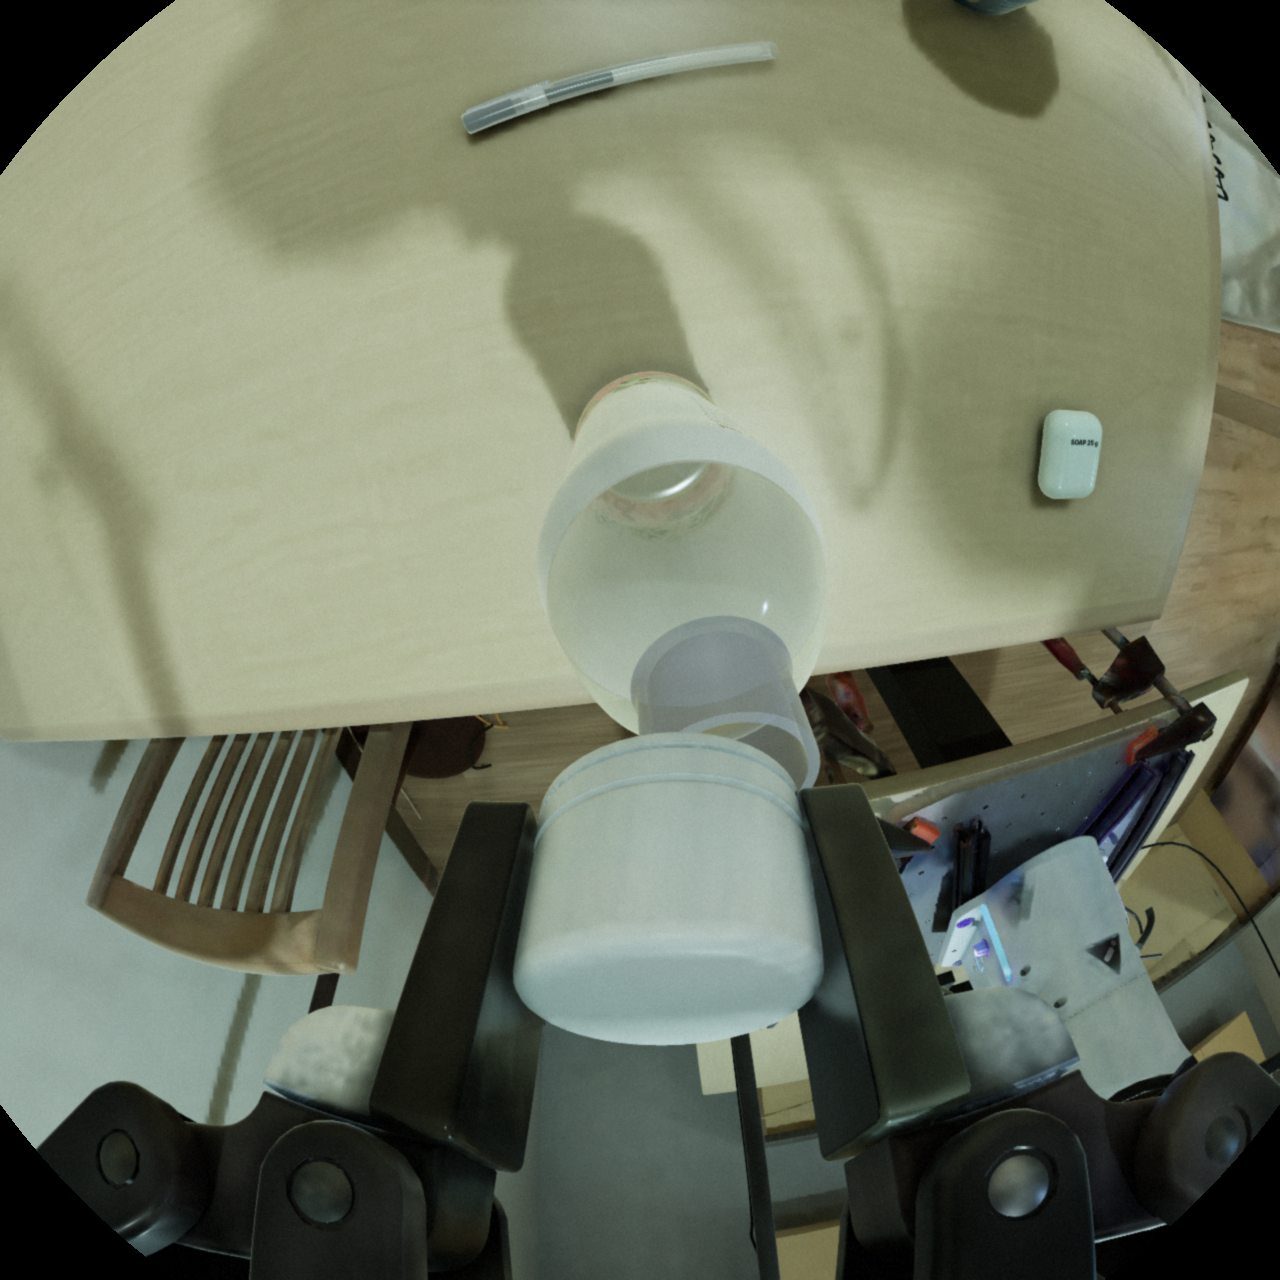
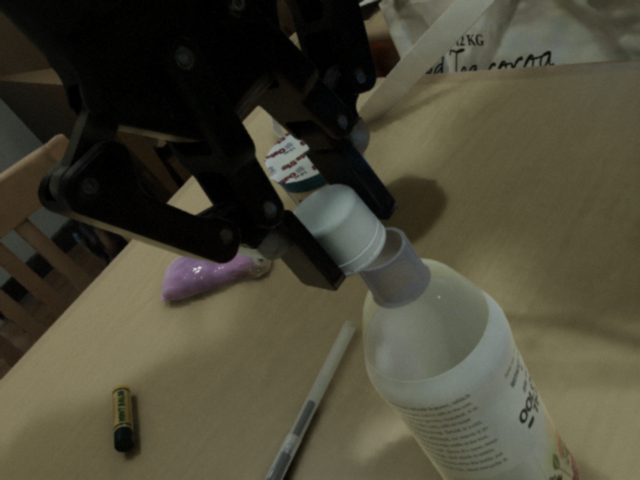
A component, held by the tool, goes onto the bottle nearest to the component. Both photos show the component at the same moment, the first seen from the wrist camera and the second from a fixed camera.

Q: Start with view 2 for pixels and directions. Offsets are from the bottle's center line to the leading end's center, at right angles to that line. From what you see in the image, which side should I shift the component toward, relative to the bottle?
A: The right
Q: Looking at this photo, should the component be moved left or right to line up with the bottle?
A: It should be moved right.
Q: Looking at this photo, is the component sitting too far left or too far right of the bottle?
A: It's sitting too far left.
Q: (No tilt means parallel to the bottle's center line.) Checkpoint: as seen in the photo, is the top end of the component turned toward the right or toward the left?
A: left
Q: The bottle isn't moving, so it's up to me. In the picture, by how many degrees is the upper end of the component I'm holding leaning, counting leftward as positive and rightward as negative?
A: 4°
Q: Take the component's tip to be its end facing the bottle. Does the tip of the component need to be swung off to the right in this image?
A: No.
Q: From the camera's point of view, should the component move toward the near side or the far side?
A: Toward the far side.
